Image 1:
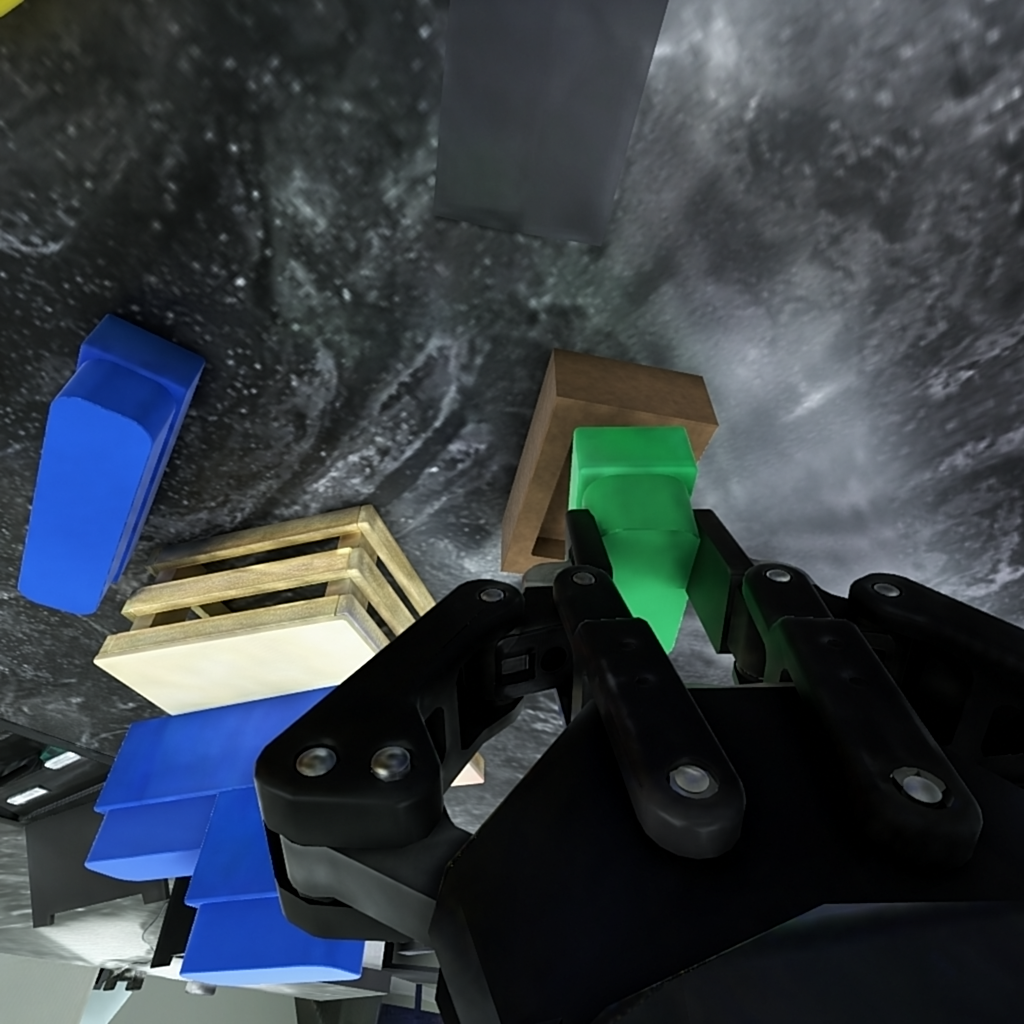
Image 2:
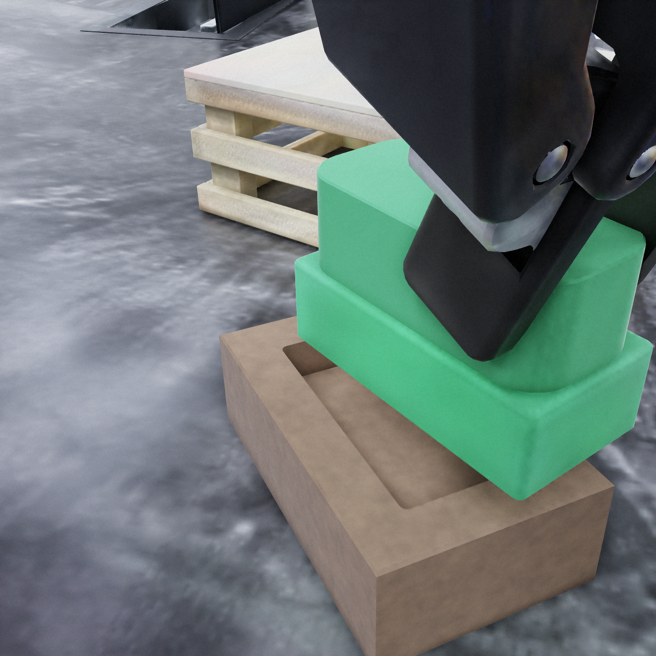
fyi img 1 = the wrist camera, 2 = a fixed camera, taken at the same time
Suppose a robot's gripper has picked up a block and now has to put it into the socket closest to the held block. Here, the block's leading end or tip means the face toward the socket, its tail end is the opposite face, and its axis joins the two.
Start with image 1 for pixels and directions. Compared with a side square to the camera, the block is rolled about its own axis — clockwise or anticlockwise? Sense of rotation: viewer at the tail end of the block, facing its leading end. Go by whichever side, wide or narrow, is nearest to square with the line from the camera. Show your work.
Across its leading end, its midline runs from (568, 506) to (668, 505)
Square to the camera, that would run from (569, 514) to (668, 498)
So it's rolled about 13° clockwise
Answer: clockwise
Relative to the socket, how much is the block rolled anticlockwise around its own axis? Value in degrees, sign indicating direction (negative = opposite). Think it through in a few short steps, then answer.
Across its leading end, its midline runs from (568, 506) to (668, 505)
Matched to the socket, that would run from (570, 498) to (665, 513)
So it's rolled about 13° anticlockwise
Answer: 13
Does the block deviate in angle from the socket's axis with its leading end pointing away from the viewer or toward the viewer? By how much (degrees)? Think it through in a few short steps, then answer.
Leading end at (618, 506)
30 mm back along its center line: (630, 580)
If it were straight, that would be at (629, 582)
The difference has a component of 1.4 px toward the viewer
At about 2.12 px/mm, that's 1.4 / 2.12 = 0.7 mm
Its tail end leans asin(0.7 / 30) = 1° that way, so its leading end points away from the viewer
Answer: 1° away
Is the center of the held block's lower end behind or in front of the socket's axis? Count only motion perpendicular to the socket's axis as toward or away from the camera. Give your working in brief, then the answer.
Image 1: leading end at (618, 506), socket at (593, 506)
Image 2: leading end at (452, 376), socket at (397, 398)
Let g be the gap along the axis, d the offset away from image 1's camera, and s the offset to the right in image 1
s ≈ 8.2 mm
In image 1 it looks 0.7 mm out along the axis: 0.72 g + 0.69 d - 0.02 s = 0.7
In image 2 it looks 10.7 mm across the axis (right is positive): -0.79 d - 0.61 s = 10.7
Solving: g = 20.2 mm, d = -19.9 mm
Answer: in front
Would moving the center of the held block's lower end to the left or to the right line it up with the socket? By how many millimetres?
8.2 mm left
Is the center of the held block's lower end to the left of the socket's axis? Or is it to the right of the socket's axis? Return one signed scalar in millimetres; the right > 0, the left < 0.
8.2
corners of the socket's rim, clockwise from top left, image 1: (575, 431), (669, 448), (608, 566), (530, 555)
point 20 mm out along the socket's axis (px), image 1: (598, 548)
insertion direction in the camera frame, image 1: [0.01, -0.73, 0.69]
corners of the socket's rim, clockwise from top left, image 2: (280, 347), (392, 317), (540, 461), (403, 510)
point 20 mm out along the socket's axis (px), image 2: (399, 325)
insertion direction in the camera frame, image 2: [0.02, 0.85, 0.53]
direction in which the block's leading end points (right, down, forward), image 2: [0.02, 0.83, 0.55]
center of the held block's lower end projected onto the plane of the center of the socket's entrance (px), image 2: (446, 453)
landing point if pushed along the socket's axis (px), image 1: (612, 463)
